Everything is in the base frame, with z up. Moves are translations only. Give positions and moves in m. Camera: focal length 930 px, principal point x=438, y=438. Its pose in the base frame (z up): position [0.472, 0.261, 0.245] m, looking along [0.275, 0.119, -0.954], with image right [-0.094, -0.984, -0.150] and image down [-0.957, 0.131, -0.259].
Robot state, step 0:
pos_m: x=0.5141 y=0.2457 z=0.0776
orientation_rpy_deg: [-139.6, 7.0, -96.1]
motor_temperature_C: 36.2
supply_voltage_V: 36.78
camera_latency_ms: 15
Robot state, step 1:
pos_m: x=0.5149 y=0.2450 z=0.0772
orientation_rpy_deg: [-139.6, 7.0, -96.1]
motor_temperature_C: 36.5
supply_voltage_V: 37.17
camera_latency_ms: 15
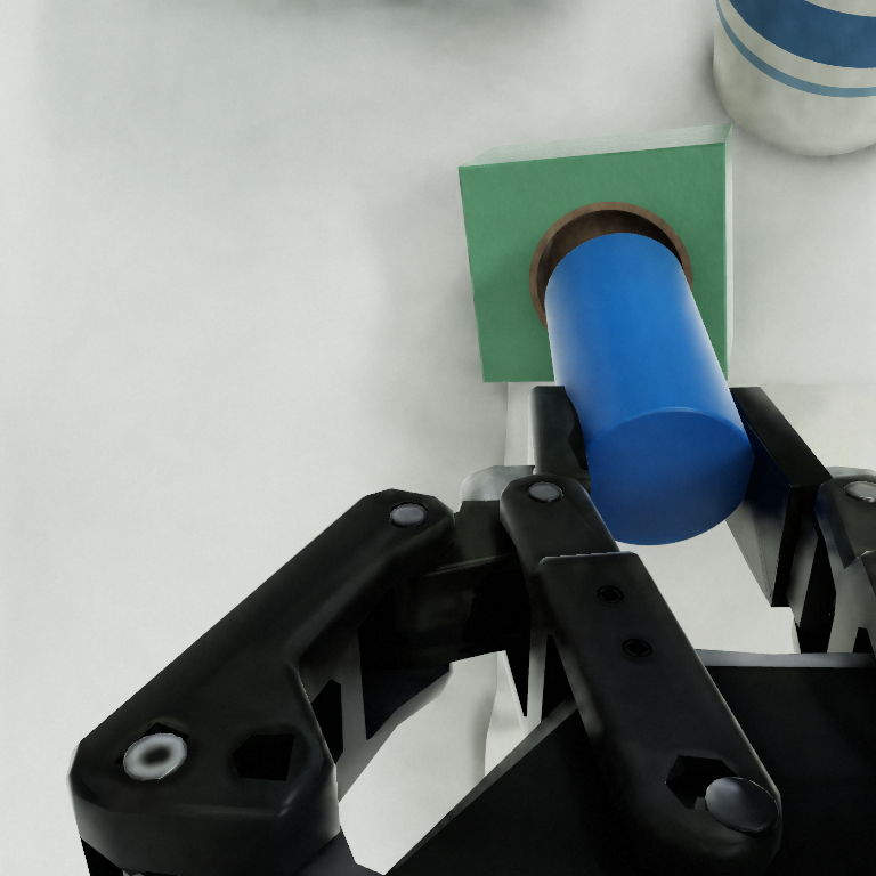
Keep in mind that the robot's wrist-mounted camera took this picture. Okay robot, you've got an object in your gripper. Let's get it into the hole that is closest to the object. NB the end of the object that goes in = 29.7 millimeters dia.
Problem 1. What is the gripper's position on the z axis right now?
0.0772
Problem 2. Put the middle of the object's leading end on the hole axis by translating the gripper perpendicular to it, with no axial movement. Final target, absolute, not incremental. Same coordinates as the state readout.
x=0.5148 y=0.2485 z=0.0759
